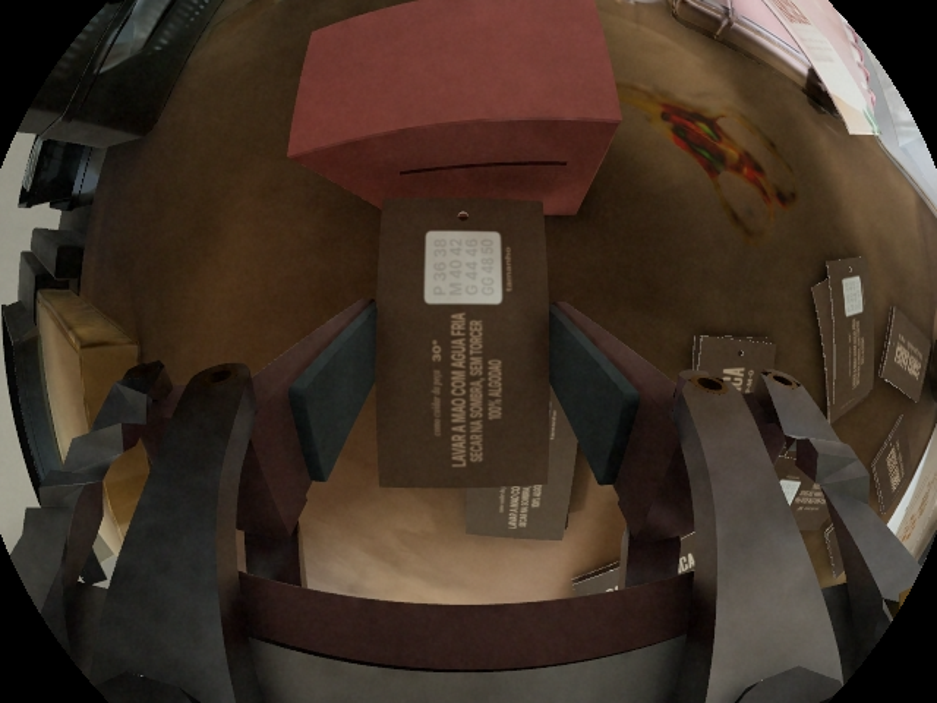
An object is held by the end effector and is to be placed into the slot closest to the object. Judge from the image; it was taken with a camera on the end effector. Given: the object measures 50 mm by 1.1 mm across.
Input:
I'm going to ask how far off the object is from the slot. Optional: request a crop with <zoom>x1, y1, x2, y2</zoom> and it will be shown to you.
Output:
<zoom>250, 40, 760, 550</zoom>
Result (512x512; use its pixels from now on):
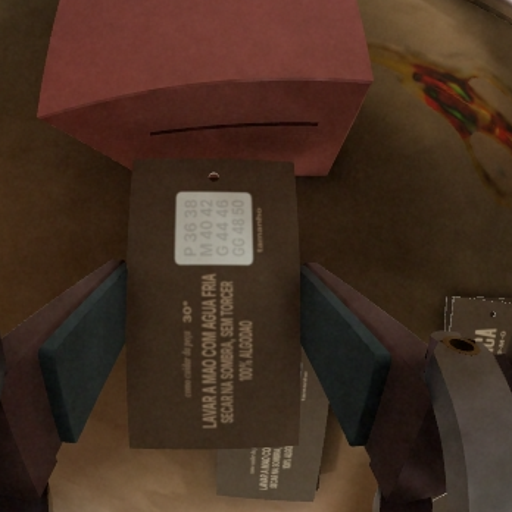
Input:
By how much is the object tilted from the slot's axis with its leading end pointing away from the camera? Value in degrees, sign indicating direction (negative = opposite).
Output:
10
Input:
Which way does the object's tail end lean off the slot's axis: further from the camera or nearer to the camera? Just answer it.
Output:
nearer
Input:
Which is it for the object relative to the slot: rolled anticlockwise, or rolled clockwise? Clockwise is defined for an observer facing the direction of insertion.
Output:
clockwise
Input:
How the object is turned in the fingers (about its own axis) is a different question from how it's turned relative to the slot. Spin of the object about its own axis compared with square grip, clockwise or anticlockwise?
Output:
clockwise
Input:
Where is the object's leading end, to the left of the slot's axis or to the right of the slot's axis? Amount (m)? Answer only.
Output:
left, 0.005 m
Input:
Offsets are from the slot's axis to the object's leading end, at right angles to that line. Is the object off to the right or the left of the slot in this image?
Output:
The left
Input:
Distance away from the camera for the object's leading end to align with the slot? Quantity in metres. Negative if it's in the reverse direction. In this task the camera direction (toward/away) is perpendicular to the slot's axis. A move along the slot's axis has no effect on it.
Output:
-0.006
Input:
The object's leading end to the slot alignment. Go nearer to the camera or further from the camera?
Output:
nearer
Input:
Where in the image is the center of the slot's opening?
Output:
(230, 126)
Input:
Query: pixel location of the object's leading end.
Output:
(213, 159)
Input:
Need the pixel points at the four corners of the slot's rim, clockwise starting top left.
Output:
(146, 132), (318, 122), (317, 126), (150, 135)
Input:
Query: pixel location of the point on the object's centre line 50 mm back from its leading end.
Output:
(214, 322)
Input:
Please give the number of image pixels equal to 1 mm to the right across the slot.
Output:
3.4
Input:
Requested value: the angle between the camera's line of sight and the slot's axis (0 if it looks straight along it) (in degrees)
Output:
67 degrees
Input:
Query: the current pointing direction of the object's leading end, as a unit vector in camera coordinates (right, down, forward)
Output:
[0.00, -1.00, 0.04]
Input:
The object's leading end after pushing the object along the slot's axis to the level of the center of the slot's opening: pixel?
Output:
(213, 132)
